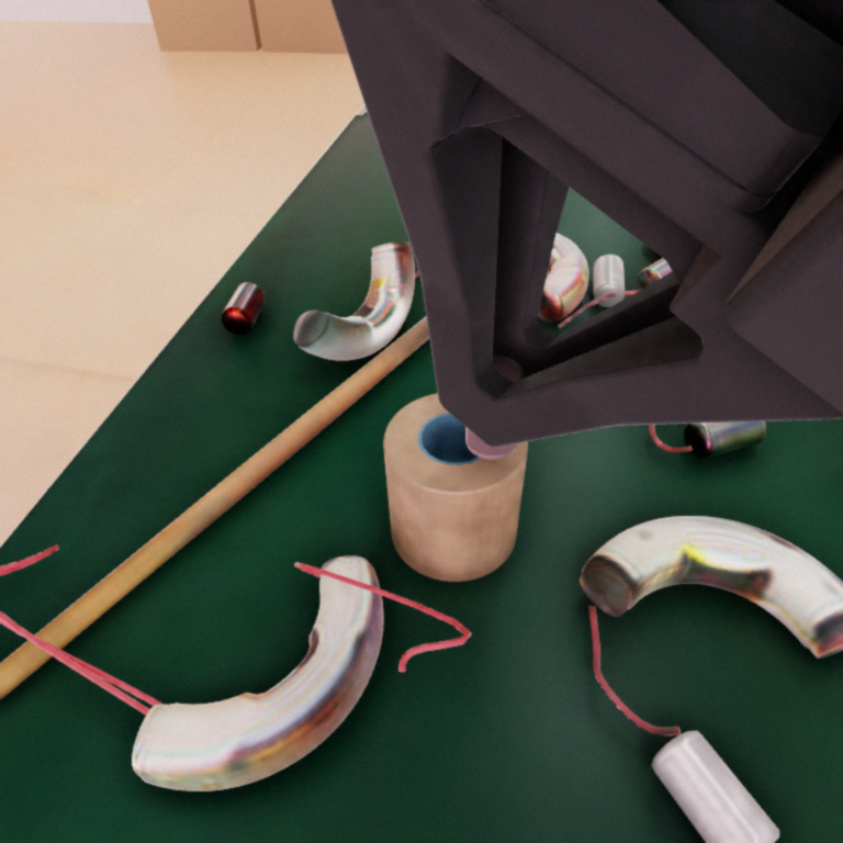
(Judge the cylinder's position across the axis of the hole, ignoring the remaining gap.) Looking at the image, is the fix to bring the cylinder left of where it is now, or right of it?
The fix is to bring it left.

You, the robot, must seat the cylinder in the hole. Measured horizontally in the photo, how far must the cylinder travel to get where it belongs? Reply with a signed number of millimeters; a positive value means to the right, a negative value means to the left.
-7.8 mm

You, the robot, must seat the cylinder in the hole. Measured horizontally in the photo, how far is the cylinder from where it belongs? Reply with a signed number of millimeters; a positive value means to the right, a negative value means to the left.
+7.8 mm

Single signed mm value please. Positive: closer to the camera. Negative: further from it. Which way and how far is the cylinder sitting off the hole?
5.6

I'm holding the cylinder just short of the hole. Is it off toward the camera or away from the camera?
It's off toward the camera.

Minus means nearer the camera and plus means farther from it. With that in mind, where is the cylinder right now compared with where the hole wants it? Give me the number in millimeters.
-5.6 mm
